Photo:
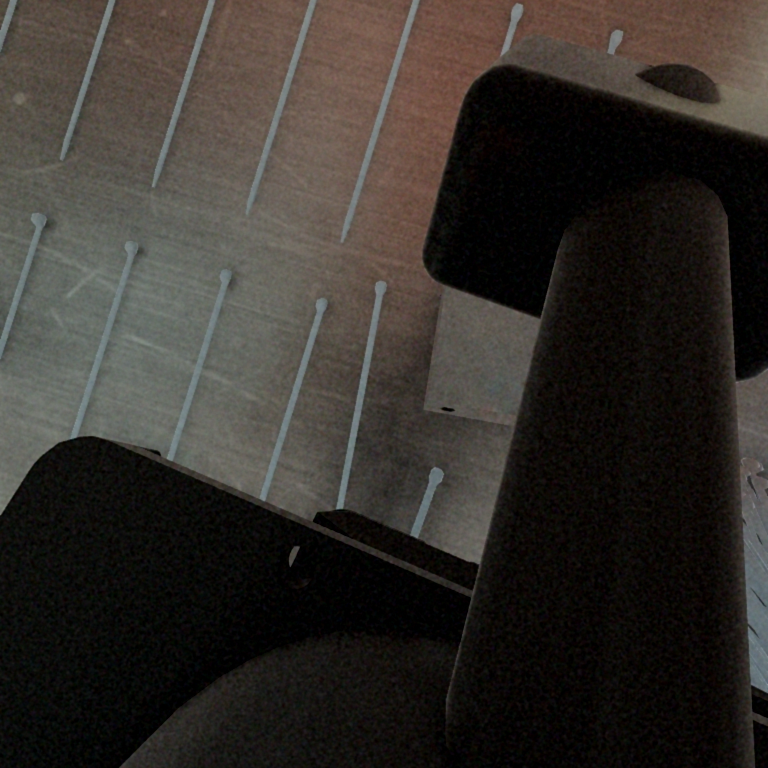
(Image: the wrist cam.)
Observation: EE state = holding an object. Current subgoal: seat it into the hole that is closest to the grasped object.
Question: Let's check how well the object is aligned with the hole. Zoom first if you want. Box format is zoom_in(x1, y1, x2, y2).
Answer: zoom_in(280, 340, 510, 570)
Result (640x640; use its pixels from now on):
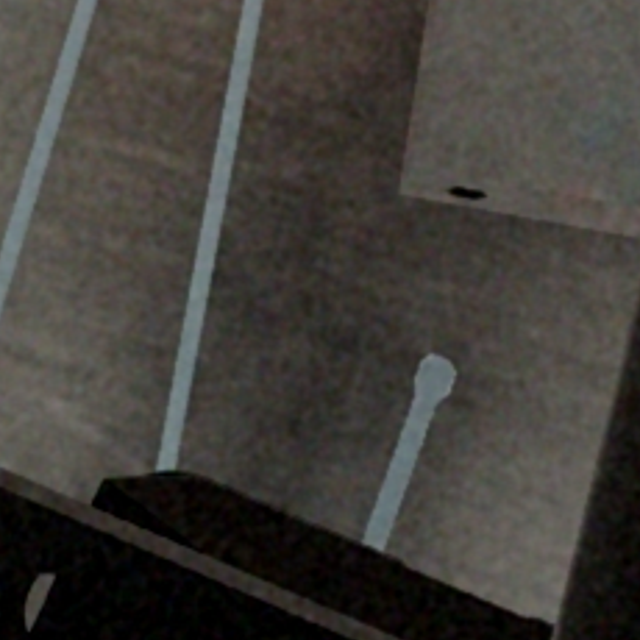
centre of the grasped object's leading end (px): (442, 357)
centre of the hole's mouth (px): (466, 193)
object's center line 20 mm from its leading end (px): (385, 514)
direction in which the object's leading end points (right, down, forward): [0.37, -0.91, 0.21]
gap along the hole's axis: 19.9 mm
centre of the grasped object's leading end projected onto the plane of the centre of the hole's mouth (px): (463, 204)
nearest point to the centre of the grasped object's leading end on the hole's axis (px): (444, 352)
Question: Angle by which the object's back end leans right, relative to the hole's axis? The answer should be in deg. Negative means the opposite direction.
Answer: -11.9
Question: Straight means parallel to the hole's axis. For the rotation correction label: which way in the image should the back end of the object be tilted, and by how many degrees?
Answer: Right, 11.9°
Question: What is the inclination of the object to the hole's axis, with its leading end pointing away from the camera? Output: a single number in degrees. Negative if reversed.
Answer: -2.9
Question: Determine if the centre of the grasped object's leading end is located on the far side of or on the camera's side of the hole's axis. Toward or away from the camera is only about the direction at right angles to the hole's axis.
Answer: far side
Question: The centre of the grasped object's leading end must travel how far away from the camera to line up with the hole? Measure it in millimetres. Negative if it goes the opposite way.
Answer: -5.9
